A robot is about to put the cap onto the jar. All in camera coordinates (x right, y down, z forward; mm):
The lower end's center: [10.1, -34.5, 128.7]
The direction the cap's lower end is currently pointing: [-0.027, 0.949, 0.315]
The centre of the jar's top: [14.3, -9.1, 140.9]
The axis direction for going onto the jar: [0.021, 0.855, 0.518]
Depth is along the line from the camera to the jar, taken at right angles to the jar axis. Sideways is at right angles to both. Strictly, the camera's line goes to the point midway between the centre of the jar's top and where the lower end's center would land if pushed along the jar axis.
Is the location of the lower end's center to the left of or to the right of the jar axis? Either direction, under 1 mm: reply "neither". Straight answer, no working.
Left
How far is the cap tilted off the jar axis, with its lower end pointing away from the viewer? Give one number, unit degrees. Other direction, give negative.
-13
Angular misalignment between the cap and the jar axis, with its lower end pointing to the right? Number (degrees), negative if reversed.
-2
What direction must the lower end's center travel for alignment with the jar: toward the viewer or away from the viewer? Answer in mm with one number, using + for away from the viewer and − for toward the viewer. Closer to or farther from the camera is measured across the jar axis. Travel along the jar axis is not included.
-2
